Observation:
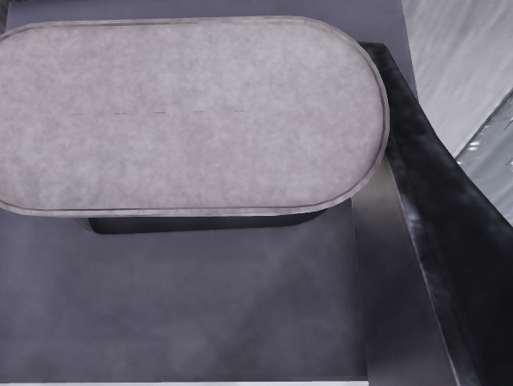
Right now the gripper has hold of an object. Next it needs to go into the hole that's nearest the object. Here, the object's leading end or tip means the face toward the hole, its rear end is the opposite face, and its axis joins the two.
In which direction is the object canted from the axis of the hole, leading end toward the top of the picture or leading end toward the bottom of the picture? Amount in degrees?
12° up

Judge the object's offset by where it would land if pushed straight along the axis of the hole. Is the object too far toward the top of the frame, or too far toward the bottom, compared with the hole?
Too far toward the bottom

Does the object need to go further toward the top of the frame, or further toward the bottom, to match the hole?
Further toward the top

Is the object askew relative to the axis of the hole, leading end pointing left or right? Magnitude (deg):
9° left

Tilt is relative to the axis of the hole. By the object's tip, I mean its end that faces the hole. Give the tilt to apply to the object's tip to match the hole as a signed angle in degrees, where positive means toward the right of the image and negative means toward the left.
+9°
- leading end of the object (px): (177, 139)
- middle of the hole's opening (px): (194, 159)
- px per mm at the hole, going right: 4.0
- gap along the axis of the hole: 24.1 mm
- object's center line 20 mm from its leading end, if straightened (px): (156, 108)
